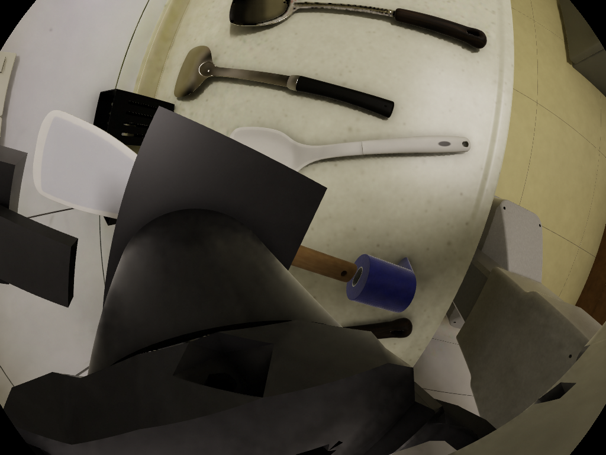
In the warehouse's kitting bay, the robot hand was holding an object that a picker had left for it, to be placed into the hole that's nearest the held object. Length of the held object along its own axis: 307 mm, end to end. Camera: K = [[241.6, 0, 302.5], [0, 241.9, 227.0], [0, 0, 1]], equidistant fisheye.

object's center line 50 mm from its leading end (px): [311, 260]
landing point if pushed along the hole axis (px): [364, 277]
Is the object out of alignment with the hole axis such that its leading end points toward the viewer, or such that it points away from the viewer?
away
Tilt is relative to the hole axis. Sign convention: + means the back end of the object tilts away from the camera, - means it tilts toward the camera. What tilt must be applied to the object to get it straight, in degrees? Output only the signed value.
+19
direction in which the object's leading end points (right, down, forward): [0.83, 0.34, 0.44]
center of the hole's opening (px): [357, 276]
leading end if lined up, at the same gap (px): [346, 273]
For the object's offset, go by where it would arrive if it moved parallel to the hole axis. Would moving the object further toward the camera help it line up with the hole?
No
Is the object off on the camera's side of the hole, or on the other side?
the camera's side
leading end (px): [352, 274]
